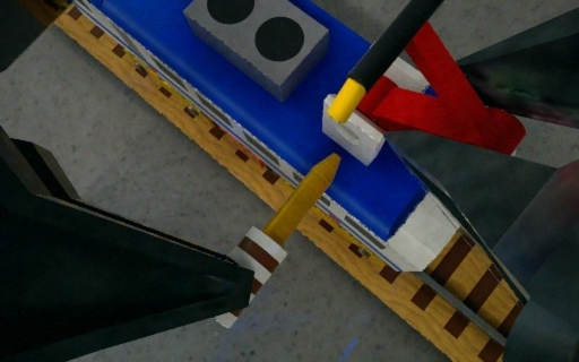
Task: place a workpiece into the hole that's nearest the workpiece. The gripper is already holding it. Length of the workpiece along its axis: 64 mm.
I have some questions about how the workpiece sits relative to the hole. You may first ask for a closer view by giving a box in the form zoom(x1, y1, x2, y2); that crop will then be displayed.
zoom(270, 90, 400, 220)
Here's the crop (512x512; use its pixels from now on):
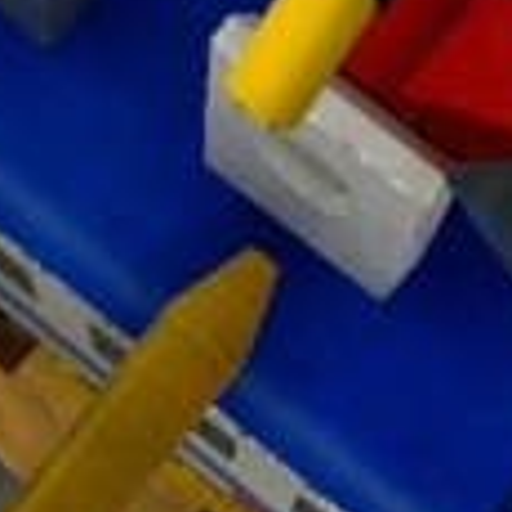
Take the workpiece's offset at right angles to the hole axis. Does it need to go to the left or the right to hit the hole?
left
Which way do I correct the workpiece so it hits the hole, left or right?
left
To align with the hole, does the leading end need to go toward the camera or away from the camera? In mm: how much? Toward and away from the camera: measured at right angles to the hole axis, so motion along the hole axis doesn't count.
0 mm
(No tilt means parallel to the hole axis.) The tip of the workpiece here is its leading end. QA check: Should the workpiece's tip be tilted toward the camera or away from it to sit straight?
The tip should be tilted 7.4° toward the camera.
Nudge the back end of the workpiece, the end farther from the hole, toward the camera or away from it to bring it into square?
Away from it
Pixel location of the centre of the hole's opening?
(306, 171)
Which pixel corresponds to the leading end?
(263, 261)
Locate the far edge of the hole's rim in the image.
(296, 184)
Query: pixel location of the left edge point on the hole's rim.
(260, 132)
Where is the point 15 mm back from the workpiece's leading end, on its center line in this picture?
(155, 396)
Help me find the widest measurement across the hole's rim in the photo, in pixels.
118
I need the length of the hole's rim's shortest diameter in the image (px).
33
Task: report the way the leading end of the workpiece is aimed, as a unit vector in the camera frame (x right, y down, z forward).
[0.62, -0.75, 0.23]
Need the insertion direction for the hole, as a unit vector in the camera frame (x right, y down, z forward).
[0.65, -0.76, 0.10]
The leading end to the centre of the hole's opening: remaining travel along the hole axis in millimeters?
8 mm
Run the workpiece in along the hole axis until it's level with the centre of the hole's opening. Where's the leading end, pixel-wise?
(325, 187)
